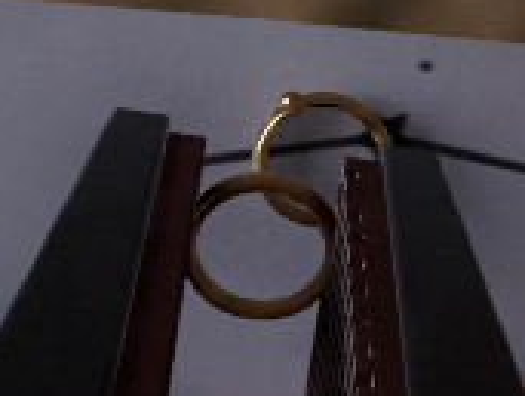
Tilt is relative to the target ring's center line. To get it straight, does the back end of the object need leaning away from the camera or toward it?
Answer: Toward the camera
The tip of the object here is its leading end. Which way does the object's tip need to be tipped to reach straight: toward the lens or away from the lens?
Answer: Away from the lens, by 7°.
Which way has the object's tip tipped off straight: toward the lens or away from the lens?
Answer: Toward the lens, by 7°.
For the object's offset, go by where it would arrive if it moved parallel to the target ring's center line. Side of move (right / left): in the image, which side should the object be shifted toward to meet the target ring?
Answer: Right
